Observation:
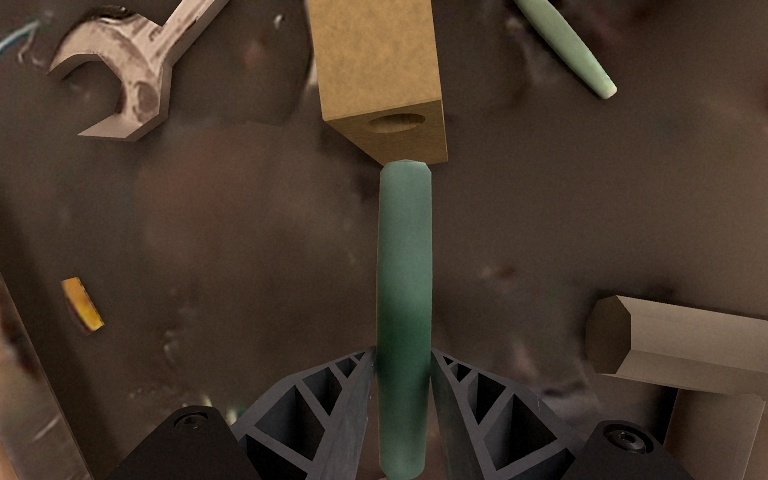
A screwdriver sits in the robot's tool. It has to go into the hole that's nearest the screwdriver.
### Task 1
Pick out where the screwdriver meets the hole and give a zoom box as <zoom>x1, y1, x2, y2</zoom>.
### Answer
<zoom>250, 50, 580, 380</zoom>
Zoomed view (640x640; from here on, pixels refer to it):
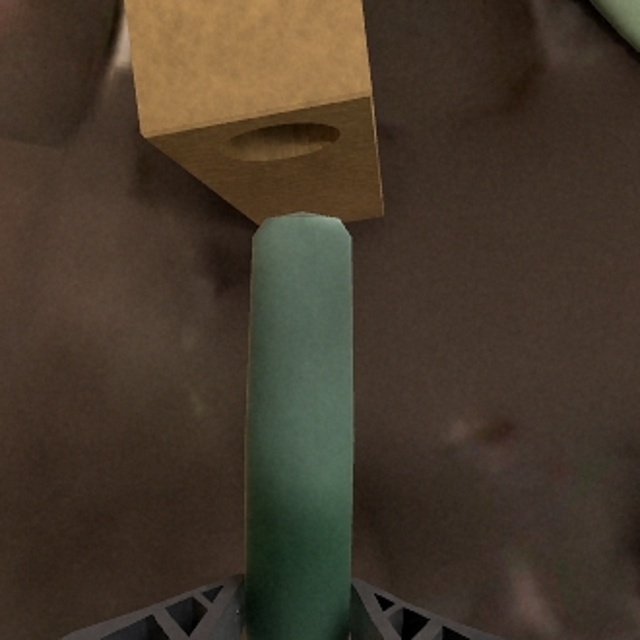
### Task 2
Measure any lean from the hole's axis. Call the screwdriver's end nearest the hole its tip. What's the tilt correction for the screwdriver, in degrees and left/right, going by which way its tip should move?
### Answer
8° left
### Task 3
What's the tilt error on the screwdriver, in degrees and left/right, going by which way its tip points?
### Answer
8° right
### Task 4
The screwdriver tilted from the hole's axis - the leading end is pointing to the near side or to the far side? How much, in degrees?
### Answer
6 degrees to the near side
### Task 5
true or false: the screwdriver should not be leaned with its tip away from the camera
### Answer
false
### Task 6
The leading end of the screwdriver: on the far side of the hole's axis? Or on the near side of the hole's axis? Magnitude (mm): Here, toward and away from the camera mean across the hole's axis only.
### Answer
2 mm to the far side
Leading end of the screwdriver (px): [302, 211]
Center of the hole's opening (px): [279, 143]
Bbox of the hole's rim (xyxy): [219, 122, 340, 160]
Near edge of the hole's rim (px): [277, 124]
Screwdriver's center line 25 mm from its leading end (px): [299, 386]
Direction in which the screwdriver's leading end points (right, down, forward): [0.01, -0.99, -0.14]
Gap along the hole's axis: 9 mm
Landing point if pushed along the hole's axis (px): [294, 144]
